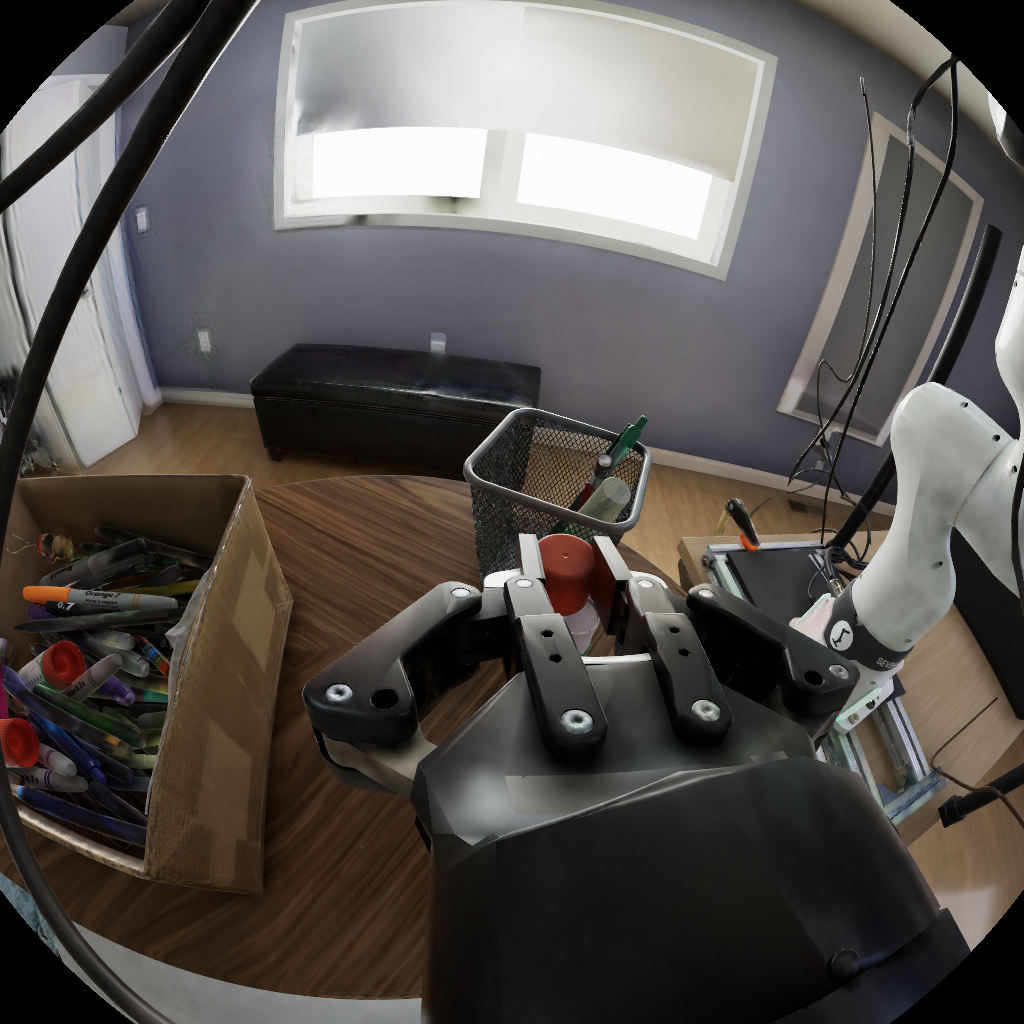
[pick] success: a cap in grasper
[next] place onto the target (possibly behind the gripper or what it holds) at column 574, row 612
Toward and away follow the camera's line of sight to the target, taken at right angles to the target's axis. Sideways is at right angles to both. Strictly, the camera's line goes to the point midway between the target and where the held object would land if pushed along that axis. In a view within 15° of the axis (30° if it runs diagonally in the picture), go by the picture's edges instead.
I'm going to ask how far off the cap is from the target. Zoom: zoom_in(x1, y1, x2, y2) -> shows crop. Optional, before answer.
zoom_in(440, 530, 600, 690)
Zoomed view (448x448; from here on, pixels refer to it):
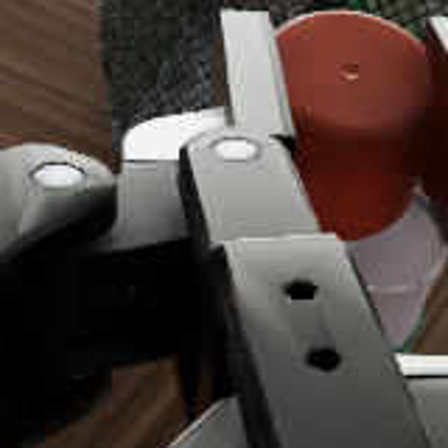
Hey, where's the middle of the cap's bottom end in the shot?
(328, 172)
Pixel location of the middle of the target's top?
(377, 229)
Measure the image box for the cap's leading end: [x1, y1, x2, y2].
[239, 107, 414, 243]
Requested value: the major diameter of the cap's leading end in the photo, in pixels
177
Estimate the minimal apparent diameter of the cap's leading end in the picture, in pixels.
133
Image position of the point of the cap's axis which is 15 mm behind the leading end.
(343, 102)
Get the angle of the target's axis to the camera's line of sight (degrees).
39
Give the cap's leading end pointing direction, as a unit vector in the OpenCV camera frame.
[-0.07, 0.77, 0.64]
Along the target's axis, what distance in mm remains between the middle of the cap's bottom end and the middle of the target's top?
12.2 mm
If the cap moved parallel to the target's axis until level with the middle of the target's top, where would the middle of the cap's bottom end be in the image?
(311, 219)
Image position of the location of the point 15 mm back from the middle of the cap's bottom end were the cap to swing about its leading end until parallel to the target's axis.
(350, 105)
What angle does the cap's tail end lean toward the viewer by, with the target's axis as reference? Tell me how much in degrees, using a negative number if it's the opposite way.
0
